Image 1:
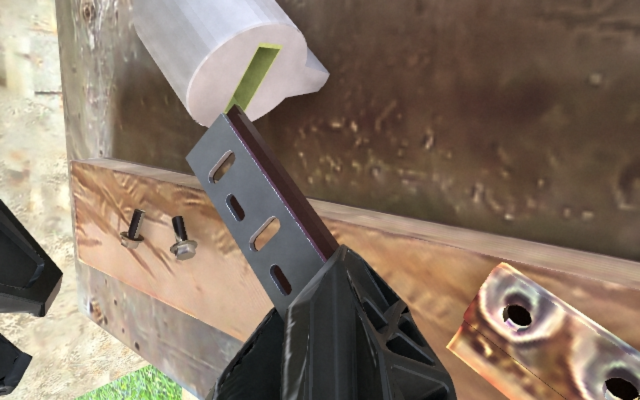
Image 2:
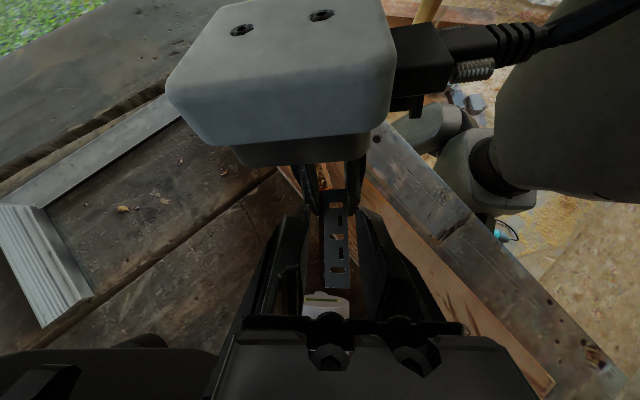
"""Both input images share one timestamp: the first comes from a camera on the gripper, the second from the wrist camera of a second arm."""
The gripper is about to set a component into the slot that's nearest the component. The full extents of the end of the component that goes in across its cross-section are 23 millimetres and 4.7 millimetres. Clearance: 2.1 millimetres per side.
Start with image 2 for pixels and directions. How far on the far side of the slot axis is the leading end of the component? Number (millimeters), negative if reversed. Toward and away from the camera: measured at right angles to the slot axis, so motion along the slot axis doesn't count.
-18.9

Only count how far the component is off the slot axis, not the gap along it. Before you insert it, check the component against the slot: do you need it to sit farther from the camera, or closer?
Farther

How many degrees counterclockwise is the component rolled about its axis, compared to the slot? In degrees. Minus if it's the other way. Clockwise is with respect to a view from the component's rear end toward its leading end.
-16

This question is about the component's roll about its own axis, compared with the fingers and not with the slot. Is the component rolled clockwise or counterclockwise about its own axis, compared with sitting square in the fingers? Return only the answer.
clockwise

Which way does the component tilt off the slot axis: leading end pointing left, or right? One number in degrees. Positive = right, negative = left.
3

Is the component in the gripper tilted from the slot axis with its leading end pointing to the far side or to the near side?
far side

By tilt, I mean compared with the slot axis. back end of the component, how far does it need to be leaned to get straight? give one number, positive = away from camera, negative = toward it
+4°

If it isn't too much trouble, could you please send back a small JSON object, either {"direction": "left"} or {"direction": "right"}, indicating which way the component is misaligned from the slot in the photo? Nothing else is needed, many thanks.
{"direction": "right"}

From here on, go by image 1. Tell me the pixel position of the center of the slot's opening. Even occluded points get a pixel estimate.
(250, 81)

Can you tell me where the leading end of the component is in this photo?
(211, 132)

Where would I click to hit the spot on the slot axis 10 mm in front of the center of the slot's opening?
(266, 102)

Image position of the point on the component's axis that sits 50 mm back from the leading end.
(298, 264)

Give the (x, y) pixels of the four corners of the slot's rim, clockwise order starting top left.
(259, 46), (279, 49), (244, 111), (223, 111)

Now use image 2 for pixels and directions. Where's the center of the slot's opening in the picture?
(321, 299)

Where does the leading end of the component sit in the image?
(335, 287)

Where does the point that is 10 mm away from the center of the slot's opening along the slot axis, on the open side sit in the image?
(322, 287)

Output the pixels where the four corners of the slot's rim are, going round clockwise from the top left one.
(305, 298), (337, 299), (338, 301), (305, 300)

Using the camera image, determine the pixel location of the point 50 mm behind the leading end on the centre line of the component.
(333, 221)

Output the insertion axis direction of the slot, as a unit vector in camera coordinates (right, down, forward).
[-0.05, 0.97, -0.23]

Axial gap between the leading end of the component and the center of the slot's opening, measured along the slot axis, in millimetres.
13.5 mm

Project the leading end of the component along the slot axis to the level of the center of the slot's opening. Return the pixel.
(334, 306)

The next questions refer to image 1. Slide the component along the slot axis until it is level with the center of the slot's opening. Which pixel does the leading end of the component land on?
(190, 100)

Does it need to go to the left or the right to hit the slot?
right

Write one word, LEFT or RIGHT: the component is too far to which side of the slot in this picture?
LEFT

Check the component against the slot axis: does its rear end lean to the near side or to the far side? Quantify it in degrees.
near side, 6 degrees
